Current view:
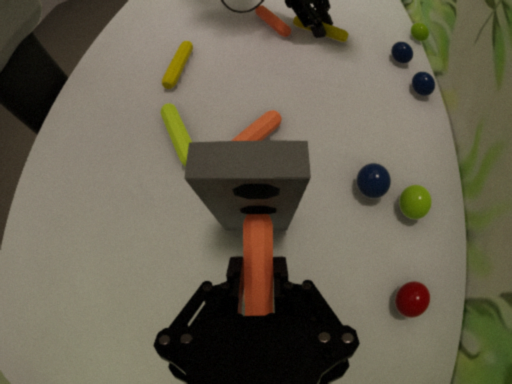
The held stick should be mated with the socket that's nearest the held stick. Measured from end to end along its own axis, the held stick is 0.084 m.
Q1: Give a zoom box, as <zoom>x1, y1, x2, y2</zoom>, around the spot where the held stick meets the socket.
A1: <zoom>190, 140, 340, 290</zoom>
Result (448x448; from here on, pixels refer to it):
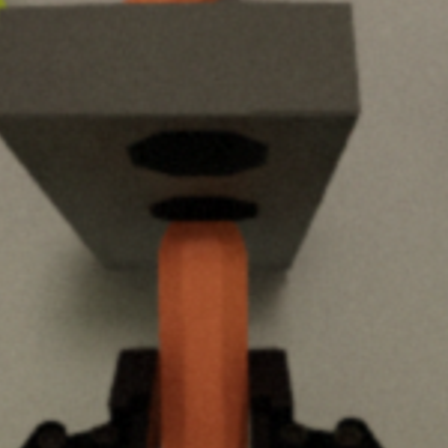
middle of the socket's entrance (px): (203, 211)
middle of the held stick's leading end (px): (202, 221)
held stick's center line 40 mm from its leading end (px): (204, 403)
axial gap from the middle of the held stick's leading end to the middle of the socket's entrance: 1.8 mm
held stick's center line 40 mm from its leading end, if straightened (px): (201, 408)
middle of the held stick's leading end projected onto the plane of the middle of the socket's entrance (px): (202, 213)
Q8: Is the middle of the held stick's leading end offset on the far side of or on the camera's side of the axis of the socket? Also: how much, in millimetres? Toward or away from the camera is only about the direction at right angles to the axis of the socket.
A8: Can't tell exactly from this view: probably between 4.0 mm to the camera's side and 6.0 mm to the far side. A closer look or another angle would help.
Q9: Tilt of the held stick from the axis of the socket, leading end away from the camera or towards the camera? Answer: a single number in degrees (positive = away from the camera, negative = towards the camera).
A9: -14
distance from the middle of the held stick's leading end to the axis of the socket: 2.0 mm
